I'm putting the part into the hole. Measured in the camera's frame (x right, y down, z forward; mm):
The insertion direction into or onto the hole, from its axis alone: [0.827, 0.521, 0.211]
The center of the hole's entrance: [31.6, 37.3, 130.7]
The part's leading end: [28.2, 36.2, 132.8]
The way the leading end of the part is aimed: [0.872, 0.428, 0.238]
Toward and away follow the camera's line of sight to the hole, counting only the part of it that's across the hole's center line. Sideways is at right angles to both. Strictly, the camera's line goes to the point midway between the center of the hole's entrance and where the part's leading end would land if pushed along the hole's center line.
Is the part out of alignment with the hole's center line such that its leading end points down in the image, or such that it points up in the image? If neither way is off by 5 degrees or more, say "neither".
Up

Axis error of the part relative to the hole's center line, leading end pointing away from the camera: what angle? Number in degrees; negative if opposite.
0.9

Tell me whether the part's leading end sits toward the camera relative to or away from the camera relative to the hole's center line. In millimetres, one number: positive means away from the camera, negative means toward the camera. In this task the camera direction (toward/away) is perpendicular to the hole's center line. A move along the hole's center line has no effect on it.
2.8
